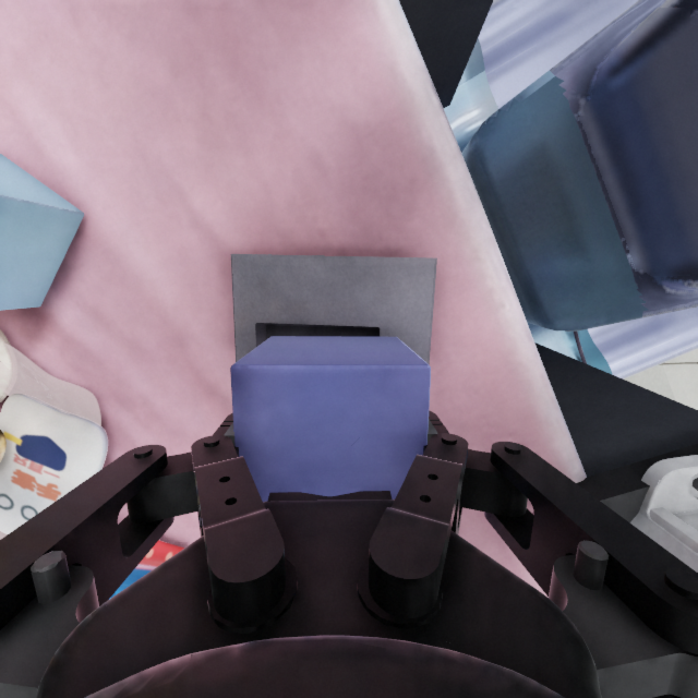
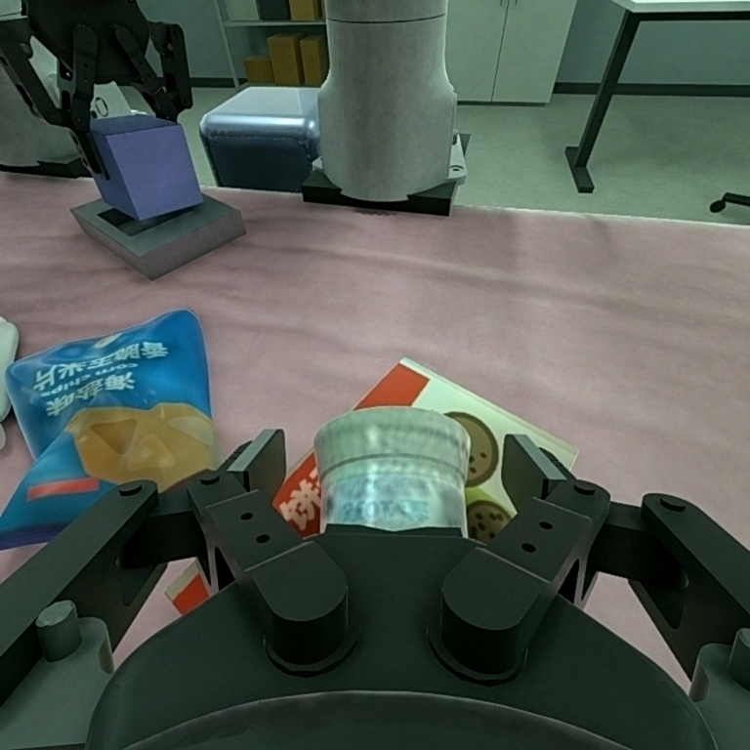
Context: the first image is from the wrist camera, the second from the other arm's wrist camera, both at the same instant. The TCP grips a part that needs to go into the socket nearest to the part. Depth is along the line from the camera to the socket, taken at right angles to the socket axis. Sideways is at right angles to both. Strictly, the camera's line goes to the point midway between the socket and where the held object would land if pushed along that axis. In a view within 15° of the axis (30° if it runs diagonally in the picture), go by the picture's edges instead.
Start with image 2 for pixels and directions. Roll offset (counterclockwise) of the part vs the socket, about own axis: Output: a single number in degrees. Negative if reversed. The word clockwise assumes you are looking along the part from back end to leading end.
+1
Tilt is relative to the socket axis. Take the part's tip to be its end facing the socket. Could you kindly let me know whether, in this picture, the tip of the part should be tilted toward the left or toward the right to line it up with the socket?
The tip should be tilted toward the right.
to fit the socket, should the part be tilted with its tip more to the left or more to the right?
right
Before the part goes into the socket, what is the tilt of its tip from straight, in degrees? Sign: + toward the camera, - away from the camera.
+4°
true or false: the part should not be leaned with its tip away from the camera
false
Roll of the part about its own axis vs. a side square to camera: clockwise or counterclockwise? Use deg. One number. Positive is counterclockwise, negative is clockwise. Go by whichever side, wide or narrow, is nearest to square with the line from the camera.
+22
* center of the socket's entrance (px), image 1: (316, 388)
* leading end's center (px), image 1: (334, 401)
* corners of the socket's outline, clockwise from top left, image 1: (255, 322), (380, 327), (374, 451), (259, 444)
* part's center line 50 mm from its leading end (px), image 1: (332, 442)
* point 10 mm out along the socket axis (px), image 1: (313, 394)
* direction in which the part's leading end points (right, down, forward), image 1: [-0.03, -0.18, 0.98]
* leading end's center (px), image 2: (154, 202)
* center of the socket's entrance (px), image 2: (145, 211)
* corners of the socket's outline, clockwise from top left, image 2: (96, 214), (158, 190), (194, 209), (130, 237)
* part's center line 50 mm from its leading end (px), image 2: (133, 145)
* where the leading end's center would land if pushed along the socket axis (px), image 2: (157, 209)
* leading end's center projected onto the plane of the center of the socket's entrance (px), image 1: (335, 397)
